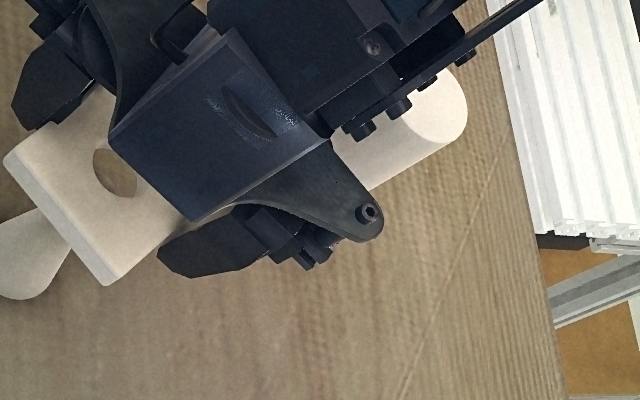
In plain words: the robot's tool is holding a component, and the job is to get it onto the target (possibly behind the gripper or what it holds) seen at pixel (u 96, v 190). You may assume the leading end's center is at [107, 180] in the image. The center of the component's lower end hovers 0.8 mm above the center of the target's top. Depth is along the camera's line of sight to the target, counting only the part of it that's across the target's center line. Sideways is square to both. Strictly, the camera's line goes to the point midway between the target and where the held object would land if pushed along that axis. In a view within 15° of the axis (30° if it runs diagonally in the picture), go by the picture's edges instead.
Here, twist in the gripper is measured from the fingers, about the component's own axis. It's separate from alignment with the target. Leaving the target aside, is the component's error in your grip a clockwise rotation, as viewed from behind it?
Yes

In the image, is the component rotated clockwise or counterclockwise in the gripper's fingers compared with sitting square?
clockwise

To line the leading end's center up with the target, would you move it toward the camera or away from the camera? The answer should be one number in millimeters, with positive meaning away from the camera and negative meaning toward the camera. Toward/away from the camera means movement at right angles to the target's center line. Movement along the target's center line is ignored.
-4.3

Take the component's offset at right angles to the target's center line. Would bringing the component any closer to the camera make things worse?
No

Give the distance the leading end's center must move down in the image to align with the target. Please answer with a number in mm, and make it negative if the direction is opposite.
+0.2

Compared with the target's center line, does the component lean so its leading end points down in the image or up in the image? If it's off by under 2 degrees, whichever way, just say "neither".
neither

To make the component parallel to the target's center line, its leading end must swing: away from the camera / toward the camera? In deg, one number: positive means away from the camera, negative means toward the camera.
+1

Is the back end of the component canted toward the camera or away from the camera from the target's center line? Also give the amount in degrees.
away, 1 degree

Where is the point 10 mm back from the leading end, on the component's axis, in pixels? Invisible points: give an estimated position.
[123, 167]

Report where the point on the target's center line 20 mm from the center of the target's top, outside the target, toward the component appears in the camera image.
[127, 163]

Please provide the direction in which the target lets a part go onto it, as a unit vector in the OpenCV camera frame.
[-0.54, 0.35, 0.77]

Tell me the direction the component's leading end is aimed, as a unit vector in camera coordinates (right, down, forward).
[-0.56, 0.34, 0.76]

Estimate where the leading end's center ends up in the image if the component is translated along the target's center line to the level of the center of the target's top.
[106, 181]
